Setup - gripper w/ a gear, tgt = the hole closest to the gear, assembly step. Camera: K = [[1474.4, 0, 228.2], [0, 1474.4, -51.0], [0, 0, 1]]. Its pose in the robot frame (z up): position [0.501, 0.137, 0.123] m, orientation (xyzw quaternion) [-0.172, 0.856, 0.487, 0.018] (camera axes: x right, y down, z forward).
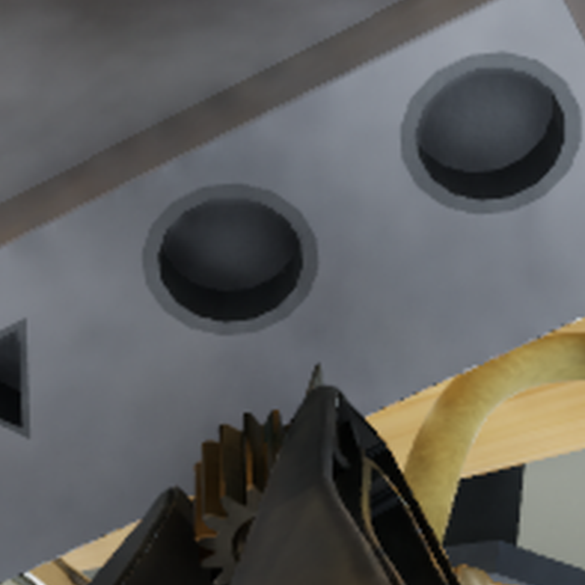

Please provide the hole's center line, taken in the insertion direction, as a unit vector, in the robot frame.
[0.00, 0.62, -0.78]
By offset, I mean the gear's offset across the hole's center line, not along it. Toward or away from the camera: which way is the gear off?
Away from the camera
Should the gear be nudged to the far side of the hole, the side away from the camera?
No
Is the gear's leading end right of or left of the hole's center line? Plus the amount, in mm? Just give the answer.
4 mm right
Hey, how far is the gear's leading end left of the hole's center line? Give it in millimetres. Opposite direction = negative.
-4
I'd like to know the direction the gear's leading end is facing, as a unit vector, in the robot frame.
[0.02, 0.61, -0.79]
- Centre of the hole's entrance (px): (230, 261)
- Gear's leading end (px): (268, 468)
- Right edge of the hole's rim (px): (303, 257)
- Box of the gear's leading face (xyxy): [194, 408, 341, 525]
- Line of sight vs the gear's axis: 42°
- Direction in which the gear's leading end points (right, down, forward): [-0.03, -0.38, 0.93]
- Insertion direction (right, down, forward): [-0.02, -0.36, 0.93]
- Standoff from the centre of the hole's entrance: 29 mm
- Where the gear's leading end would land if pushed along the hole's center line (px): (259, 331)
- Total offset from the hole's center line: 13 mm
